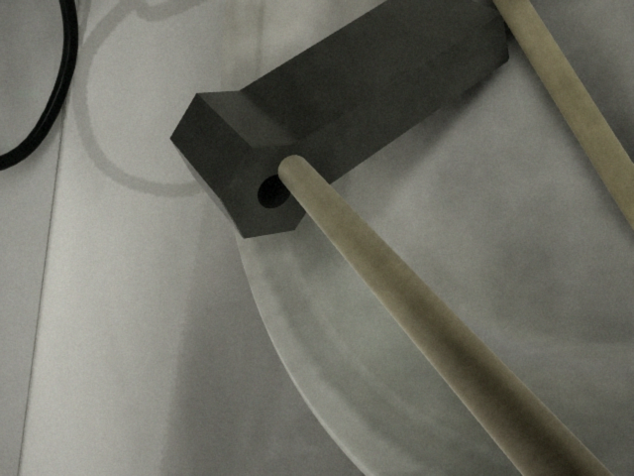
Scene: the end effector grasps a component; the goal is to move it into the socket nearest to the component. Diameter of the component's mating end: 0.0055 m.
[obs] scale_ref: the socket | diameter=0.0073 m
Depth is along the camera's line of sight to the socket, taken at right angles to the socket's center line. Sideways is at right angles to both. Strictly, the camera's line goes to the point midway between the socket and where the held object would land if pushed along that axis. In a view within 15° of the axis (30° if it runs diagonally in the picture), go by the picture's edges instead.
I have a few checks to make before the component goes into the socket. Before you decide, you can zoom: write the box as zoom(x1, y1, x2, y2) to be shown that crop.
zoom(200, 40, 440, 280)
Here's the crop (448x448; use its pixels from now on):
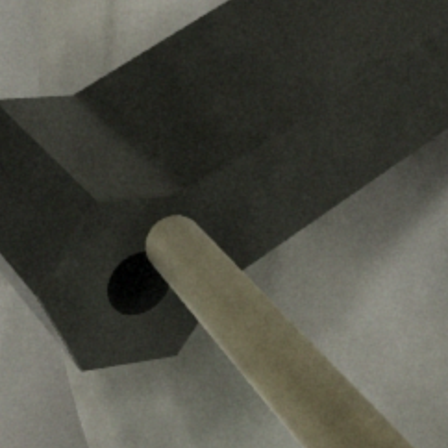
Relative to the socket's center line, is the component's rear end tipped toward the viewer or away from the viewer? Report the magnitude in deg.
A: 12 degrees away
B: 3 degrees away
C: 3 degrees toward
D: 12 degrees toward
D
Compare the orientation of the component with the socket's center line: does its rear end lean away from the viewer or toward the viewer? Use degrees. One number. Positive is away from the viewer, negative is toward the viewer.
-12
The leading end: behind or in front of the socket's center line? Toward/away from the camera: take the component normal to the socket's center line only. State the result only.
In front
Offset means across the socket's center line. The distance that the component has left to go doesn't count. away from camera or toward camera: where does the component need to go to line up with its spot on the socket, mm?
away from camera, 9 mm
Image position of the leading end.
(172, 241)
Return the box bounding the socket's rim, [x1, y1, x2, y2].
[107, 251, 171, 315]
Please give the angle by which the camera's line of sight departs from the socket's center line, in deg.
39 degrees
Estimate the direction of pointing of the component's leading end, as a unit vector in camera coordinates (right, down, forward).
[-0.33, -0.42, 0.84]
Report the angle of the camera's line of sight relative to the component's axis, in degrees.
27 degrees
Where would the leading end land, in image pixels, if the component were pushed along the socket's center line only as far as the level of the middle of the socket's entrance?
(126, 198)
